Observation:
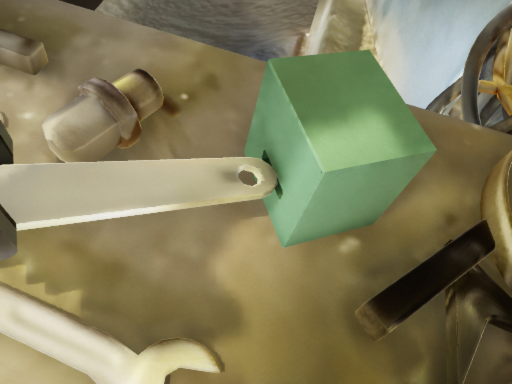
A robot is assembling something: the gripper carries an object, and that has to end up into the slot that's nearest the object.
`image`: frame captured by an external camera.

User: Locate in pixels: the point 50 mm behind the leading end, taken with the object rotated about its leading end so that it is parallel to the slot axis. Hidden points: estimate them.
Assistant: [117, 205]

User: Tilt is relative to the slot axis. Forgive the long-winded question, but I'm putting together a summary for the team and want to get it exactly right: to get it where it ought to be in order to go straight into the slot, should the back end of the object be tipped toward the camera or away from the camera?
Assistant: Away

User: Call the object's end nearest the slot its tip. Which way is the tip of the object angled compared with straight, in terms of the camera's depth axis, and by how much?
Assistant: Away from the camera, 6°

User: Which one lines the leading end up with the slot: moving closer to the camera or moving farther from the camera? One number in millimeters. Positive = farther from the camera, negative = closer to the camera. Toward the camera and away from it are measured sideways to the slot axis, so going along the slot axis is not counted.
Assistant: +5.6

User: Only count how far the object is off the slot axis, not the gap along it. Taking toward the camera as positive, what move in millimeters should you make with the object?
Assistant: -5.6 mm

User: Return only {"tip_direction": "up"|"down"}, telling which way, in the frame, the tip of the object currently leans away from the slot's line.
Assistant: {"tip_direction": "down"}

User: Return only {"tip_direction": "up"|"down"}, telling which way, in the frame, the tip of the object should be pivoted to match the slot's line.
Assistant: {"tip_direction": "up"}

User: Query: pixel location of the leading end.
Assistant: [275, 175]

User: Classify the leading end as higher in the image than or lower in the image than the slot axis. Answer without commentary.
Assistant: lower

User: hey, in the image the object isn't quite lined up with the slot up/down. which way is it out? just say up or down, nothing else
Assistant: down

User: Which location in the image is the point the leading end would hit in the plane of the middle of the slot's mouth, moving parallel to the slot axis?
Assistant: [278, 175]

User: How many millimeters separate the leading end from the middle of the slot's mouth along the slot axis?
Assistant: 1.1 mm

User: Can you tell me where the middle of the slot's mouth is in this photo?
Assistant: [271, 174]

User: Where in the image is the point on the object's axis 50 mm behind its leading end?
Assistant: [116, 188]

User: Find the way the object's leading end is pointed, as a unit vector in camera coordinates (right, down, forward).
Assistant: [0.90, -0.09, 0.43]
